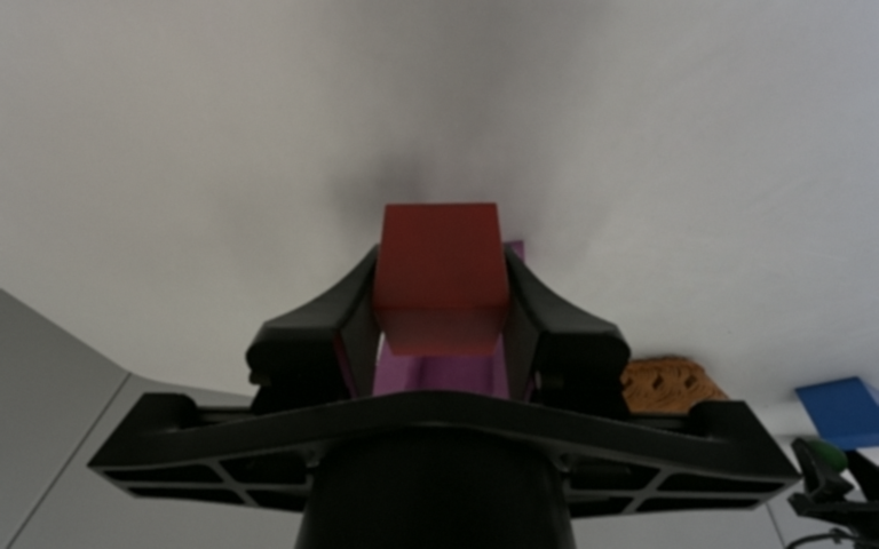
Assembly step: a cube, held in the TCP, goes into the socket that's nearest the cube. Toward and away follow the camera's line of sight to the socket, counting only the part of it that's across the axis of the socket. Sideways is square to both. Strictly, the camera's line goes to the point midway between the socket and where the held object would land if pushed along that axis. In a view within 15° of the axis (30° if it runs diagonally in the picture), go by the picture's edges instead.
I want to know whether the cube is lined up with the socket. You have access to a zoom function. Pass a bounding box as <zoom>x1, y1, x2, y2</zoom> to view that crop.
<zoom>320, 170, 610, 460</zoom>
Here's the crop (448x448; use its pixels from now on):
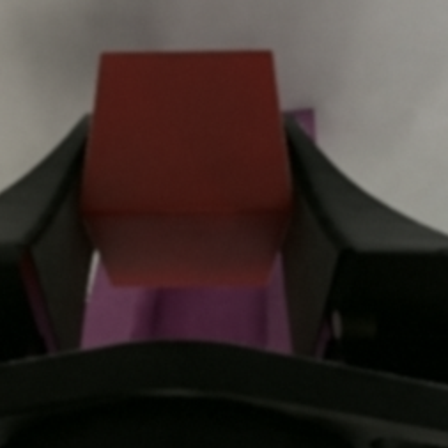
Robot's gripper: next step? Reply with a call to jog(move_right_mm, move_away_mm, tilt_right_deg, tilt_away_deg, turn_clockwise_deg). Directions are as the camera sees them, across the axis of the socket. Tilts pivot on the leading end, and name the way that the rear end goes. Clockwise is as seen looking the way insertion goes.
jog(-5.7, -4.0, -10, 11, 5)
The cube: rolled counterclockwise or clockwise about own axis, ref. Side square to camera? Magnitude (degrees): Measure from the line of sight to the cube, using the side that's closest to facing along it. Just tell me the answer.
1.4° clockwise
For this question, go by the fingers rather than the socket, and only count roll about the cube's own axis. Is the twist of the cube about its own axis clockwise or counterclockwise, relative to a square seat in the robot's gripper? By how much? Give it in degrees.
0.8° counterclockwise
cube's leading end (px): (188, 214)
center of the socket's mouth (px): (201, 280)
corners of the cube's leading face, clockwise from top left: (121, 151), (256, 150), (268, 288), (110, 289)
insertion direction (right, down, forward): [0.25, 0.62, 0.74]
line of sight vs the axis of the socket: 29.5°
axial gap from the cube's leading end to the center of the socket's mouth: 33.3 mm
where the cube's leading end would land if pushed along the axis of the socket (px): (211, 264)
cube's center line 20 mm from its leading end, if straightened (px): (171, 176)
